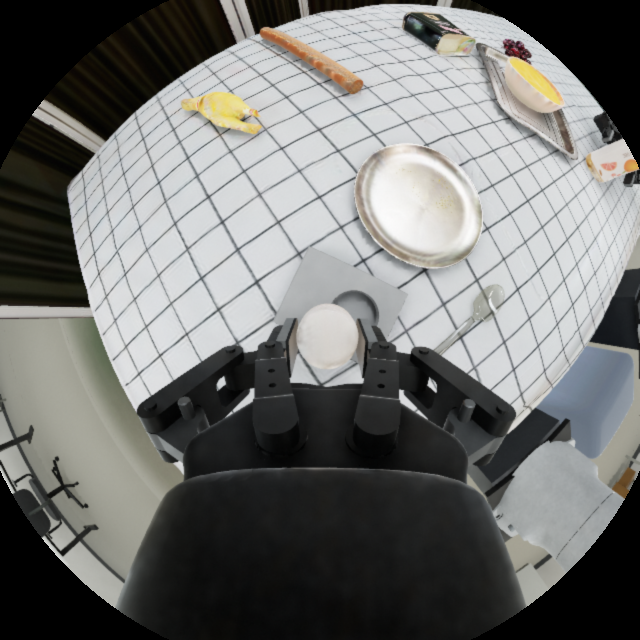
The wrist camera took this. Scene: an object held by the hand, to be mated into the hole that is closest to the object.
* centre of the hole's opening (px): (353, 316)
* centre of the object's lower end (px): (327, 332)
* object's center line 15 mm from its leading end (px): (327, 338)
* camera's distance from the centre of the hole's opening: 19.7 cm
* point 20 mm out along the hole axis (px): (356, 318)
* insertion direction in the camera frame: [0.05, -0.05, 1.00]
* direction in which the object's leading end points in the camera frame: [0.03, -0.17, 0.98]
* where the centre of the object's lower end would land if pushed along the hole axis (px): (328, 328)
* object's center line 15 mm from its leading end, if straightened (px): (326, 335)

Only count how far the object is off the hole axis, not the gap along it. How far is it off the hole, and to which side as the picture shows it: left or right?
20.5 mm to the left

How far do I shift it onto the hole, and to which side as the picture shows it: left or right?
20.5 mm to the right

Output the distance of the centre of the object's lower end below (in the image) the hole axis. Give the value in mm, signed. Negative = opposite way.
9.2

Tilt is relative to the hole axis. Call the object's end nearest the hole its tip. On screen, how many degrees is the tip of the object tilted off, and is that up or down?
7.0°, up

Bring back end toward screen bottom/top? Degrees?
Toward screen top, 7.0°

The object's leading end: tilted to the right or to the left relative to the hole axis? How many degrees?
1.1 deg left
